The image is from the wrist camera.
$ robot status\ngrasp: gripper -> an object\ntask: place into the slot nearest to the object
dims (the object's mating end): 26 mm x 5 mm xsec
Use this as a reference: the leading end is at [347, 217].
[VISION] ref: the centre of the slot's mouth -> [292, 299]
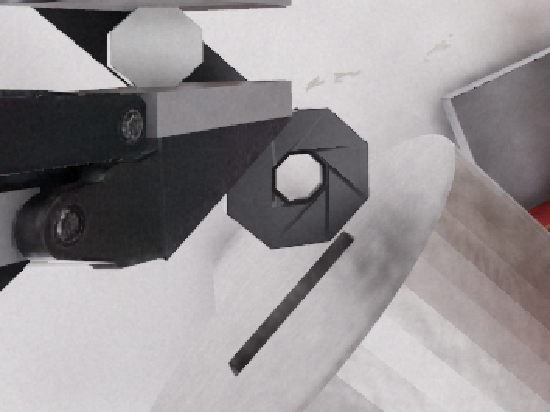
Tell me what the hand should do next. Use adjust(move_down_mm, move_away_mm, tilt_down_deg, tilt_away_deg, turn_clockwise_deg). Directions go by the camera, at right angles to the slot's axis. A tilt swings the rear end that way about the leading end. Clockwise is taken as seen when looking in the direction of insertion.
adjust(17.6, 3.3, 0, 0, 0)
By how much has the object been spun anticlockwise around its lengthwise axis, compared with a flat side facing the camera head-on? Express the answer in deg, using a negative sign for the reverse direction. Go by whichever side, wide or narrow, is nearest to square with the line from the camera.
+3
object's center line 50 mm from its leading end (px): [144, 45]
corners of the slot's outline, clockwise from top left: [343, 230], [356, 238], [235, 378], [227, 362]
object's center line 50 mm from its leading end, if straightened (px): [142, 47]
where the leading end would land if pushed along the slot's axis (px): [360, 228]
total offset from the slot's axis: 17.9 mm
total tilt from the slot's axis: 0 degrees
